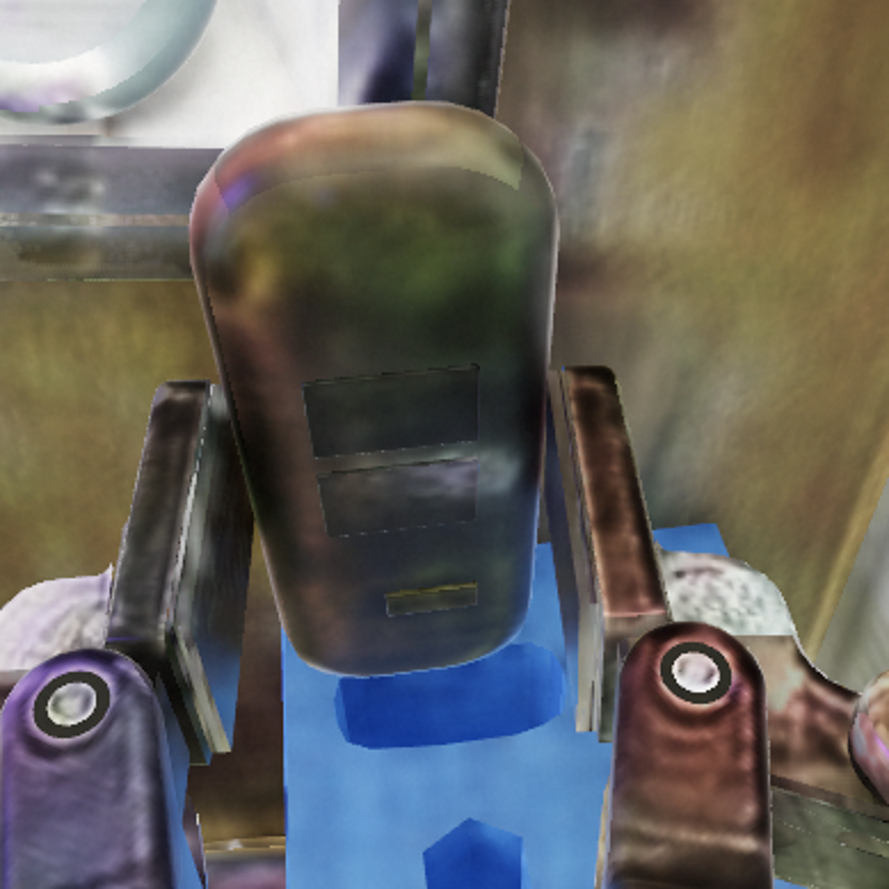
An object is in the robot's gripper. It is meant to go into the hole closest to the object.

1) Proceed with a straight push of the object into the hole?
Not yet. Swing the object's back end 6 deg away from the camera, pivoting on its leading end. Move the object 6 mm right and 7 mm away from the camera. Then slide it straight in.
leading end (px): (411, 648)
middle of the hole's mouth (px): (451, 696)
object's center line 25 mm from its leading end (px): (403, 555)
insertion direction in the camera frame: [0.00, 0.73, 0.68]
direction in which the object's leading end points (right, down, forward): [-0.01, 0.66, 0.75]
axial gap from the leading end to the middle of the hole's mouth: 25 mm
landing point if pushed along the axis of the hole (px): (419, 737)
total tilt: 6 deg
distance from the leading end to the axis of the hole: 9 mm
